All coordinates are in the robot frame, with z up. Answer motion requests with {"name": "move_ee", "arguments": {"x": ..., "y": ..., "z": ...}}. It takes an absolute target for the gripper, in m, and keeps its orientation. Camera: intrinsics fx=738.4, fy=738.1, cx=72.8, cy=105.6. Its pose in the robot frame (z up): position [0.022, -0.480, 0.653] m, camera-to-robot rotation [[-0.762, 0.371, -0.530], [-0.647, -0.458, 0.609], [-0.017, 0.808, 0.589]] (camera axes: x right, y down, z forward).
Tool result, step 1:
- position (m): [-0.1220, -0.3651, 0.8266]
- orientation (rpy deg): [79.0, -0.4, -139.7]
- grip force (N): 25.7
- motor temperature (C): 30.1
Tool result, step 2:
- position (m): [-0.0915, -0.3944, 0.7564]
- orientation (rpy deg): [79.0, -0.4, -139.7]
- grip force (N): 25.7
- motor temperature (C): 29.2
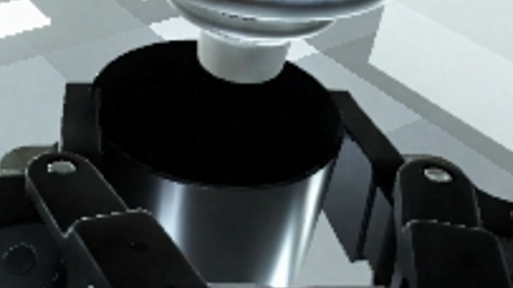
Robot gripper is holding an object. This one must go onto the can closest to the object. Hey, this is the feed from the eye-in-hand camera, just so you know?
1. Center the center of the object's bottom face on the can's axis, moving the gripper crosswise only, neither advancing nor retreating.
{"name": "move_ee", "arguments": {"x": -0.0939, "y": -0.3973, "z": 0.7564}}
